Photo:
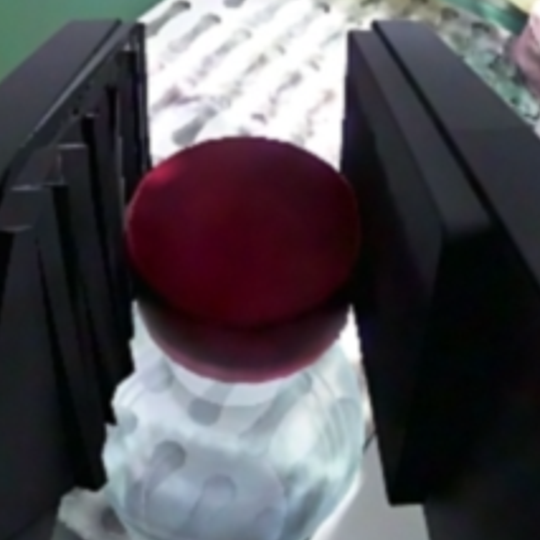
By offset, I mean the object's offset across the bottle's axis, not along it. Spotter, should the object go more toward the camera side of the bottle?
No
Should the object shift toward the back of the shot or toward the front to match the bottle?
Toward the back
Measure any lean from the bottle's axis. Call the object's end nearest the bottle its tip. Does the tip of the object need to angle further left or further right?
Further left
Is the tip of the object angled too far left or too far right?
Too far right
